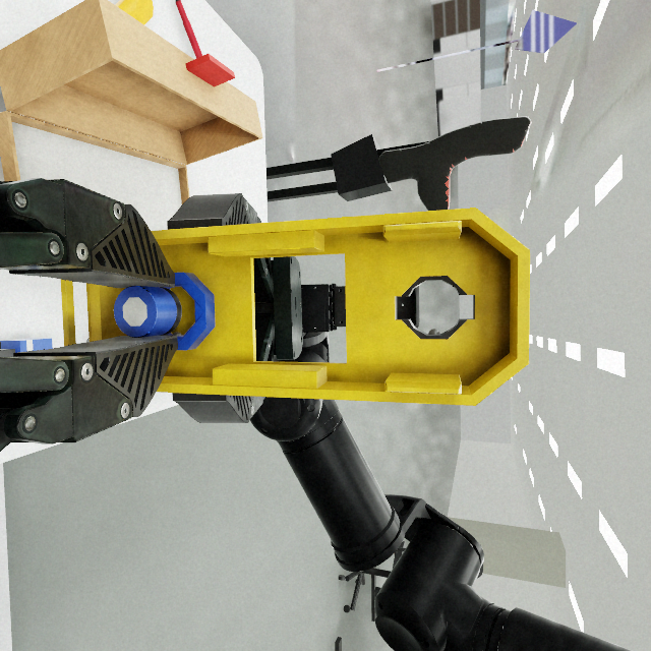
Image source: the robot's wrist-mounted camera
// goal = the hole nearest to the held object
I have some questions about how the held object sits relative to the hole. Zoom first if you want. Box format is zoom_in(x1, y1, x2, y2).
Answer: zoom_in(100, 260, 210, 370)
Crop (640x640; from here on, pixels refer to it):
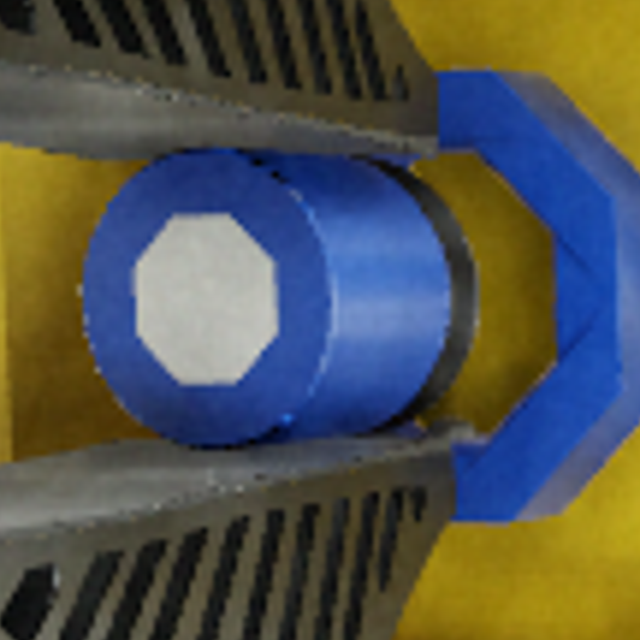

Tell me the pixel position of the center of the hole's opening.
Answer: (417, 297)

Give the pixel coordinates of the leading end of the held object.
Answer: (375, 294)

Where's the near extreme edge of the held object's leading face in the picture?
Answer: (489, 288)

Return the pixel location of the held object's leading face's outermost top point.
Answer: (367, 163)

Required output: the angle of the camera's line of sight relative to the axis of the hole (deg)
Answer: 35°

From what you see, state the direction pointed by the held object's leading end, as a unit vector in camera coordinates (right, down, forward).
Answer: [0.27, -0.05, 0.96]

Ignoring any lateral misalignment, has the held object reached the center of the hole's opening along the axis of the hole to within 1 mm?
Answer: Yes

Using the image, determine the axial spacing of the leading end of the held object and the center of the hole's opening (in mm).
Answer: 1 mm

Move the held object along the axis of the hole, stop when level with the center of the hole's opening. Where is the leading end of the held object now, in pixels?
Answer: (380, 294)

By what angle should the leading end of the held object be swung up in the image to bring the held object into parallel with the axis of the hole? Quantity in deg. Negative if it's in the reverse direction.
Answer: +1

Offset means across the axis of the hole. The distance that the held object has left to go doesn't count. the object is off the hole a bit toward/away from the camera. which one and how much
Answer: away, 3 mm

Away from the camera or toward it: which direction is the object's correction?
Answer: Toward the camera.

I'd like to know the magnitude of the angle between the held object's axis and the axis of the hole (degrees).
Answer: 1°
